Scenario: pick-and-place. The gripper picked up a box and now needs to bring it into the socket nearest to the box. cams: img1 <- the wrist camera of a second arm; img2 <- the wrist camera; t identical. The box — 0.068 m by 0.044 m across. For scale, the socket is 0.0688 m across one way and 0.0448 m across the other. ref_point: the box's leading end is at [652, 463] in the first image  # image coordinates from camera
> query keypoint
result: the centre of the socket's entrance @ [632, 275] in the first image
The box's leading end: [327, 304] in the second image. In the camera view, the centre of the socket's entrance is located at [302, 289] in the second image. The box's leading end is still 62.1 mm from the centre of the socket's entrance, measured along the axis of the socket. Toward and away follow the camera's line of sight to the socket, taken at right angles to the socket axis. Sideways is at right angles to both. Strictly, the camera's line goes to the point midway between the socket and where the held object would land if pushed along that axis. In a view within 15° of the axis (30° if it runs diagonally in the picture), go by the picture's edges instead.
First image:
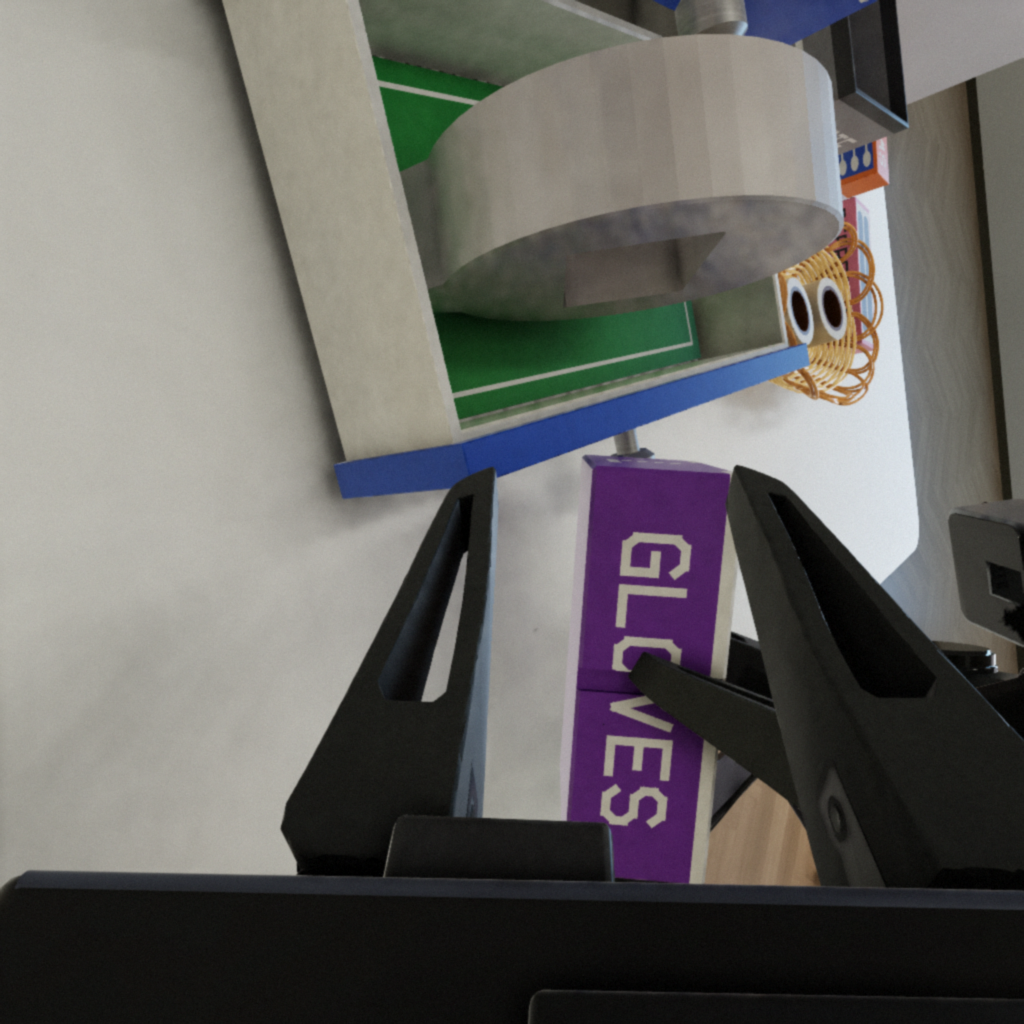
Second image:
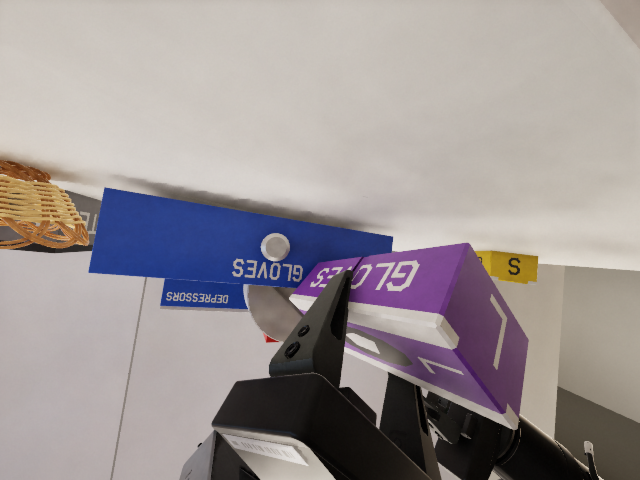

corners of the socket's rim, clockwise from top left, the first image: [566, 254], [727, 231], [681, 291], [563, 307]
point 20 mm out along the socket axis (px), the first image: [639, 336]
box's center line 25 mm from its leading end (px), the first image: [646, 536]
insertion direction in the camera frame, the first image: [-0.12, -0.99, -0.07]
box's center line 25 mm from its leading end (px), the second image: [343, 307]
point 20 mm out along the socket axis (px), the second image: [309, 293]
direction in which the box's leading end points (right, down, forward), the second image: [-0.52, 0.16, 0.84]
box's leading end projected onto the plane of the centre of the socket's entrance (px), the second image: [303, 290]
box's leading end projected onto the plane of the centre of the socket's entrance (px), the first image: [631, 274]
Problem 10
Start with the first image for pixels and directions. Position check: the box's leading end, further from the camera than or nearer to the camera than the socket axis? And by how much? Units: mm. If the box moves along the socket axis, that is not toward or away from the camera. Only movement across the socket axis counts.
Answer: 1 mm nearer
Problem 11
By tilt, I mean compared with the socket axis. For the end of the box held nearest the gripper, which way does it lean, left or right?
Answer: left
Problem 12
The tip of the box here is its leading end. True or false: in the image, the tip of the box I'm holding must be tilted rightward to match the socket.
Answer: False
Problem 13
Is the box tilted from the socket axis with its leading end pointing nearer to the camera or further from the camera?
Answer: nearer
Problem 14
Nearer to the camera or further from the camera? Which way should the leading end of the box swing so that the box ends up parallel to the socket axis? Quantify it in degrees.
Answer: 2° further
